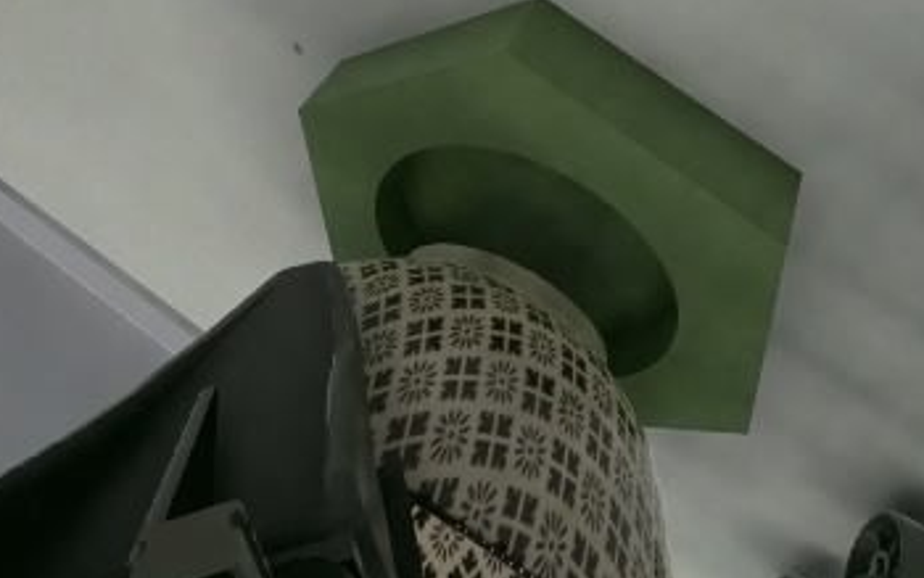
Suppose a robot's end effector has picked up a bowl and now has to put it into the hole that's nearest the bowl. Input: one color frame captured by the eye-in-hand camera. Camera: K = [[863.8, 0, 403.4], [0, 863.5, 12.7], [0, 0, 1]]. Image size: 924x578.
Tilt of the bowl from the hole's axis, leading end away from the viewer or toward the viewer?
Toward
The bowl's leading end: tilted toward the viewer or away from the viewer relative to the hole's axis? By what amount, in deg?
Toward, 6°
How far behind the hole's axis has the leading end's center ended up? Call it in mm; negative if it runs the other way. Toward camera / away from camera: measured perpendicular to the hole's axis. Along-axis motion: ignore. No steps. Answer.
10.4
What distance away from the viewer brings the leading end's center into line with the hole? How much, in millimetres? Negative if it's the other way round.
-10.4
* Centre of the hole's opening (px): [514, 268]
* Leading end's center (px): [501, 314]
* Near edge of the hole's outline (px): [561, 172]
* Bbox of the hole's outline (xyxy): [375, 145, 677, 379]
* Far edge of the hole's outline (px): [478, 343]
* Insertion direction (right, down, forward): [0.46, -0.54, 0.70]
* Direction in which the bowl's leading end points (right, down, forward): [0.47, -0.62, 0.63]
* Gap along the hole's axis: 6.2 mm
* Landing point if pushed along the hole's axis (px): [511, 294]
